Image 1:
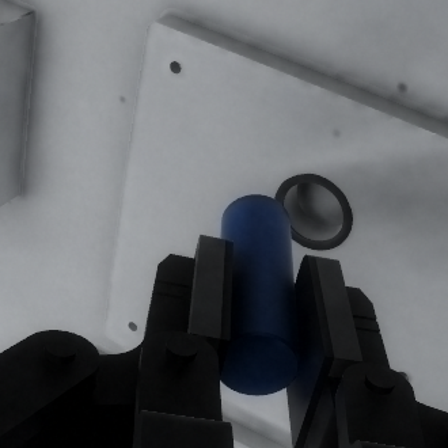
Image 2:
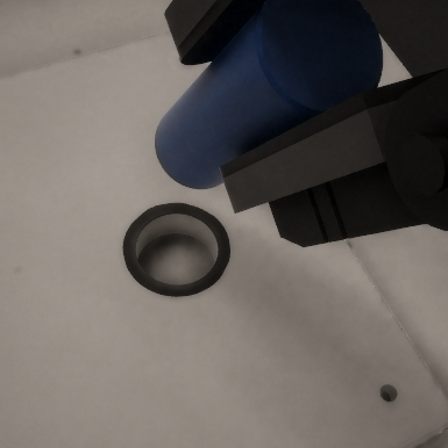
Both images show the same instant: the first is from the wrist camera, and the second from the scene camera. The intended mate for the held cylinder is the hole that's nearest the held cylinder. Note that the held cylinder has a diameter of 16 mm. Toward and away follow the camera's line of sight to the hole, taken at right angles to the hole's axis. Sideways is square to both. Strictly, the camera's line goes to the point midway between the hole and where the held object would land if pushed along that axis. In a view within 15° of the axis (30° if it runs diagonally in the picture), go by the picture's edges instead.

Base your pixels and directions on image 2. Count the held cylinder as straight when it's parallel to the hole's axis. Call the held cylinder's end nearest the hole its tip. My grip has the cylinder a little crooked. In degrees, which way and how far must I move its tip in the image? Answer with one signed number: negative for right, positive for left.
-15°
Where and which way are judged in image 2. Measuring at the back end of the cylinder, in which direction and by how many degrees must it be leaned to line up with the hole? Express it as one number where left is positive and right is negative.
+15°
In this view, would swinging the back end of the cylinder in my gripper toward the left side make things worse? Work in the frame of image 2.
No
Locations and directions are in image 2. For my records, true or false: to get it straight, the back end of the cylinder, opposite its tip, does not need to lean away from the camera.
False
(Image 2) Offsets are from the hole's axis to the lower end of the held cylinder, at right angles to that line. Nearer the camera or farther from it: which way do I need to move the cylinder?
Nearer the camera.
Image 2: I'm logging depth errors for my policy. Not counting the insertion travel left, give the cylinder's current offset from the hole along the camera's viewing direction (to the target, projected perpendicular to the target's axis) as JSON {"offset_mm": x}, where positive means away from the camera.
{"offset_mm": 9}
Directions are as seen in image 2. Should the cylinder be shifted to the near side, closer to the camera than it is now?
Yes
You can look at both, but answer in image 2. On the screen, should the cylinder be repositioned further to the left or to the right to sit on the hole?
It should be repositioned further to the left.
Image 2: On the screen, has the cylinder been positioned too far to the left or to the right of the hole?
It has been positioned too far to the right.
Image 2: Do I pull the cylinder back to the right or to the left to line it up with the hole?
left
